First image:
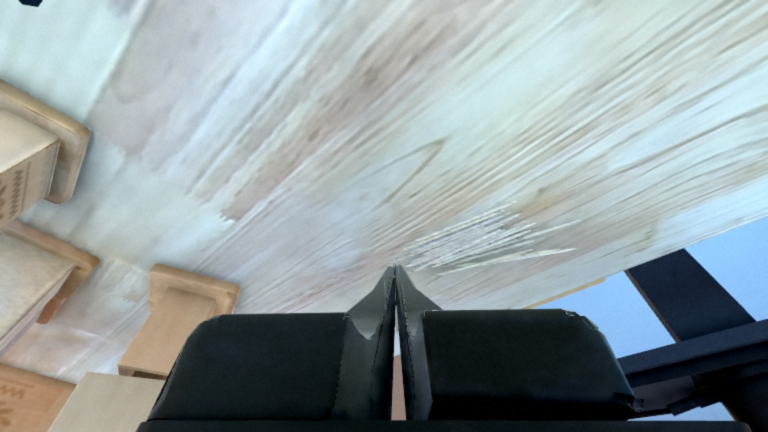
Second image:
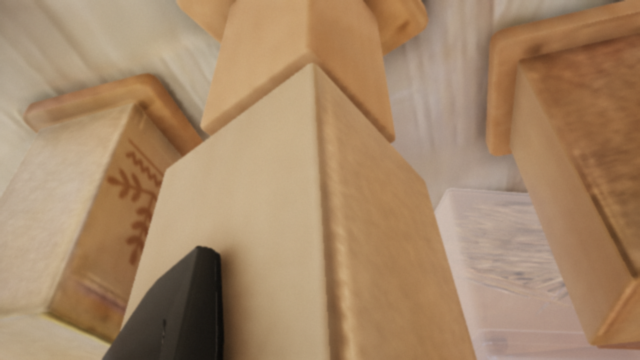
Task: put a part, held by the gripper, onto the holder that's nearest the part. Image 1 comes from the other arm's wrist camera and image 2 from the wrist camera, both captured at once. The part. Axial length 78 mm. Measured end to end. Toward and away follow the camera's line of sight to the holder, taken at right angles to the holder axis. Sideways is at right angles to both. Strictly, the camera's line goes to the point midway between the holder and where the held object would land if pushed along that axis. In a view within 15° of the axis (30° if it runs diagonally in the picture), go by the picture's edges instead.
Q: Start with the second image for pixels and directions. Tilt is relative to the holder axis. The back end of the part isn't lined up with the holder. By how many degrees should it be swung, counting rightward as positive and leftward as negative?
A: -2°
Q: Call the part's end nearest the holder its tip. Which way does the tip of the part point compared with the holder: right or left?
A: Left
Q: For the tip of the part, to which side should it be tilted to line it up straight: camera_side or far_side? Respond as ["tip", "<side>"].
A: ["tip", "camera_side"]
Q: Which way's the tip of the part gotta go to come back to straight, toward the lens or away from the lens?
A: Toward
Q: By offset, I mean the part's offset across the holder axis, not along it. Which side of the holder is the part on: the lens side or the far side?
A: the far side
